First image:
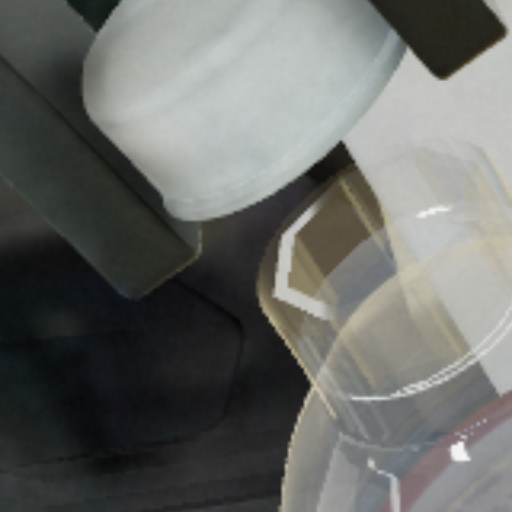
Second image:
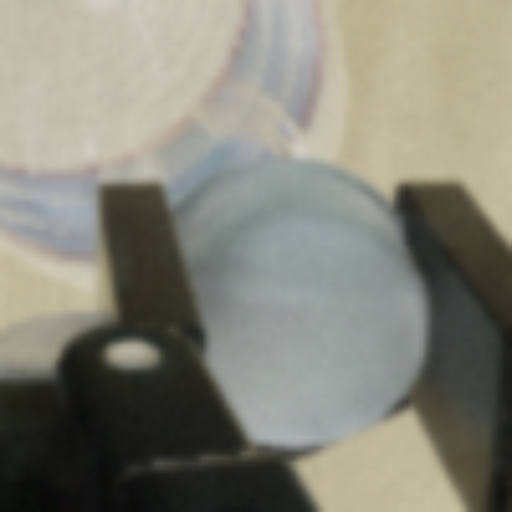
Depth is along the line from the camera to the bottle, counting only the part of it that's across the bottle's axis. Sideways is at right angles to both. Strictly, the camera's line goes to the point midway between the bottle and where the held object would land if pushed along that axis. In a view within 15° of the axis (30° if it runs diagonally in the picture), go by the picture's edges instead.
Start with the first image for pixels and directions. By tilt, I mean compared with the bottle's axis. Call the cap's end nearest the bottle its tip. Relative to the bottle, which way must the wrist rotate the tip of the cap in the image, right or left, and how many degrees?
Left, 10 degrees
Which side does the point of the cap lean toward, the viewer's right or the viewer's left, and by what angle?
The viewer's right, 10°
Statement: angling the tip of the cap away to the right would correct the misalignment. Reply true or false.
false
